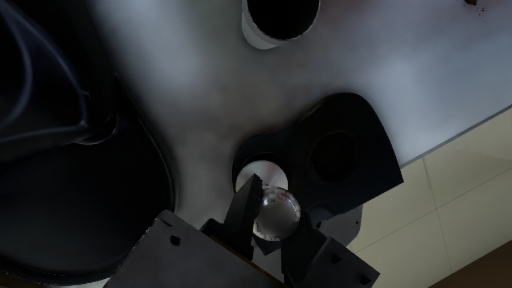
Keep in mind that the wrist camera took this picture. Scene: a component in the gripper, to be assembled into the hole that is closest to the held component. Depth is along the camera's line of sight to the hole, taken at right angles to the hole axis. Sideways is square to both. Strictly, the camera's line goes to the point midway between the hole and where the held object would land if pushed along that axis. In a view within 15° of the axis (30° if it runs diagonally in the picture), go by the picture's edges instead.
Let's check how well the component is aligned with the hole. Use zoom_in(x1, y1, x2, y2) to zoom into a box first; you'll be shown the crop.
zoom_in(200, 120, 340, 260)
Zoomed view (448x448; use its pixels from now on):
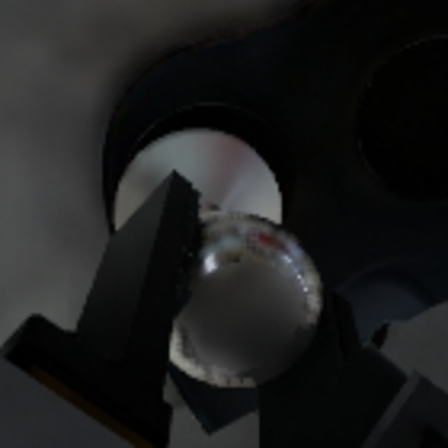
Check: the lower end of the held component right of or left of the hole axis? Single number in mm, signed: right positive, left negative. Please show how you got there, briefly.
Leading end at (196, 209), hole at (208, 191)
Gap along the axis ≈ 10.2 mm
Pushed straight in, it lands at (191, 197)
Its miss has a component of 18.3 px left
Scale that way ≈ 2.74 px/mm
Offset = 18.3 / 2.74 = 6.7 mm
Answer: -6.7
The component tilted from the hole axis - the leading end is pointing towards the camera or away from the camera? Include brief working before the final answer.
If it were straight, the component would be seen about 27° from end-on
It's seen about 19° from end-on
Its tail end leans 27 - 19 = 8° towards the camera, so its leading end points away from the camera
Answer: away
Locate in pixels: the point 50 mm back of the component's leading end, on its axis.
(220, 263)
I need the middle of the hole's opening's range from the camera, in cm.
26.6 cm
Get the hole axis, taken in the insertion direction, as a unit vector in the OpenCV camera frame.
[-0.17, -0.24, 0.96]
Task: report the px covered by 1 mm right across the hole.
2.7
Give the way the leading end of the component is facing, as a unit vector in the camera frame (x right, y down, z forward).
[-0.11, -0.12, 0.99]
